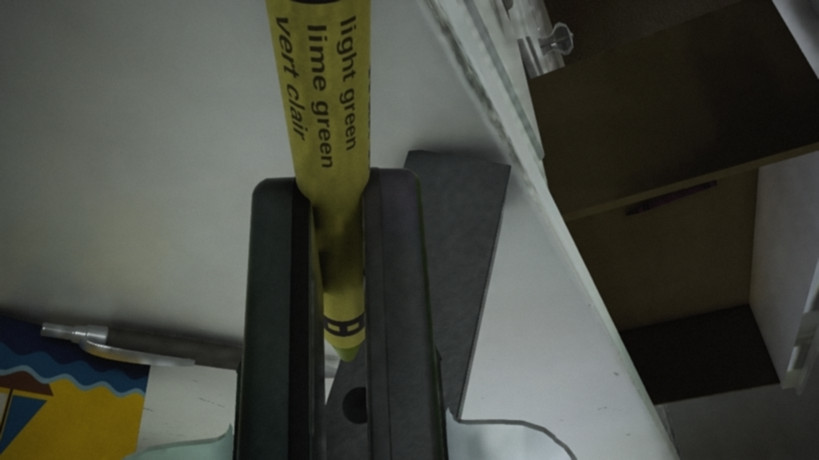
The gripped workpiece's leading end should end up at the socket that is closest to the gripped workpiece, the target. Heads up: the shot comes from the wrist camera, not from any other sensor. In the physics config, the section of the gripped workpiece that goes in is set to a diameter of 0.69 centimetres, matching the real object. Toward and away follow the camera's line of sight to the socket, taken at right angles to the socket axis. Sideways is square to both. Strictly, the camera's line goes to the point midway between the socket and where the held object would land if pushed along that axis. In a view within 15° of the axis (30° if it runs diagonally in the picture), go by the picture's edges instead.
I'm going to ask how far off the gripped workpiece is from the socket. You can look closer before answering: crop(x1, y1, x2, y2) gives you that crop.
crop(260, 240, 450, 430)
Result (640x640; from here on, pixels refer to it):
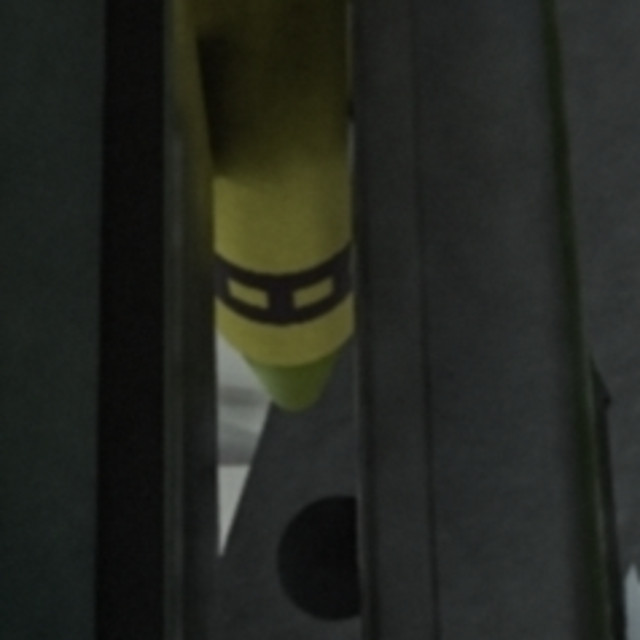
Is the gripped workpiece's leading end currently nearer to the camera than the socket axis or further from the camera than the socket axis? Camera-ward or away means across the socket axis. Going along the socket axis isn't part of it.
further
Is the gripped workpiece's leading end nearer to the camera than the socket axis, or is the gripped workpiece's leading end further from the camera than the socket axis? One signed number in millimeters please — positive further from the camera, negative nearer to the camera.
3.2
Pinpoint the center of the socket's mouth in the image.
(338,557)
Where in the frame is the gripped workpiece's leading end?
(295,386)
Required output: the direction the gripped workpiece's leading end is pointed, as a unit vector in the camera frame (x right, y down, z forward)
[-0.06, 0.53, 0.85]
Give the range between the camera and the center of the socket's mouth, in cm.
13.3 cm
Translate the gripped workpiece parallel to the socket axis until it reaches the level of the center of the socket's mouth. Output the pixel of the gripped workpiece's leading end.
(341,501)
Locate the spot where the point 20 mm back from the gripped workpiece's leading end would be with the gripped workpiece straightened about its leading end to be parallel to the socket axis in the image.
(237,241)
